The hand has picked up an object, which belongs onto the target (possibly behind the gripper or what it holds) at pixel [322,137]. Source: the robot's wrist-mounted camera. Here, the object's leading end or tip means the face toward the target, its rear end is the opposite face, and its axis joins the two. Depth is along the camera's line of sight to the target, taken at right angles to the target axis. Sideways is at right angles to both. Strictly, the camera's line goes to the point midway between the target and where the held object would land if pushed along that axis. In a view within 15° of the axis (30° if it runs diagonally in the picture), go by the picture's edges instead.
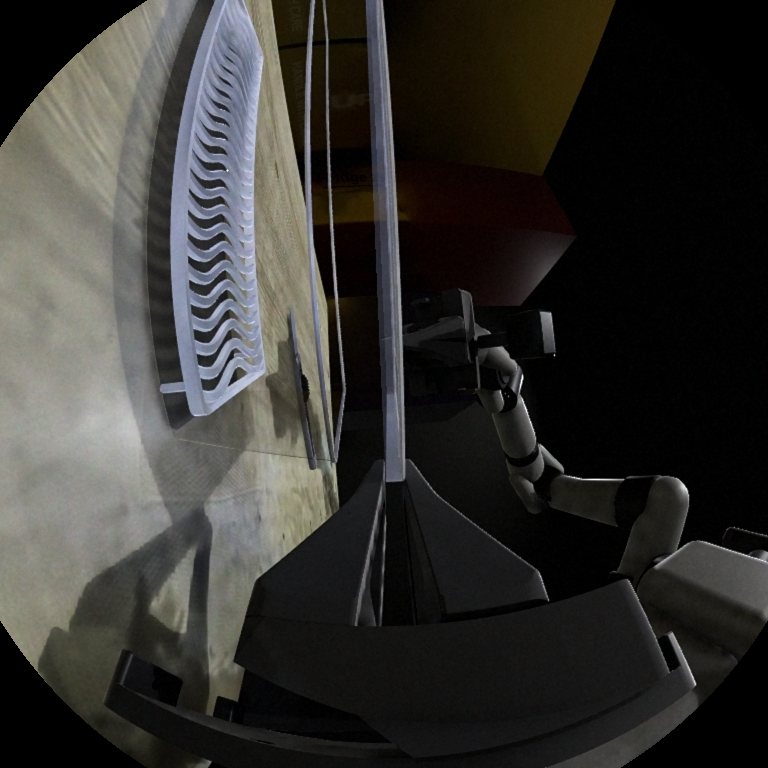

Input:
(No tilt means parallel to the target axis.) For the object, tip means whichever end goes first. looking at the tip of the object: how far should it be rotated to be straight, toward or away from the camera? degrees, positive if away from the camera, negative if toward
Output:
-5°
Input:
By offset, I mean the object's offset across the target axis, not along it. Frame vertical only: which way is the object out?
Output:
Toward the top
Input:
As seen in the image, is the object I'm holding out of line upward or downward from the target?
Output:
upward
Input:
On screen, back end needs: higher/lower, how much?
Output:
Lower, 2°
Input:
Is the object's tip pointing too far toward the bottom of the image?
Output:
Yes
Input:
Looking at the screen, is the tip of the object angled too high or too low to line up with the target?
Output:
Too low
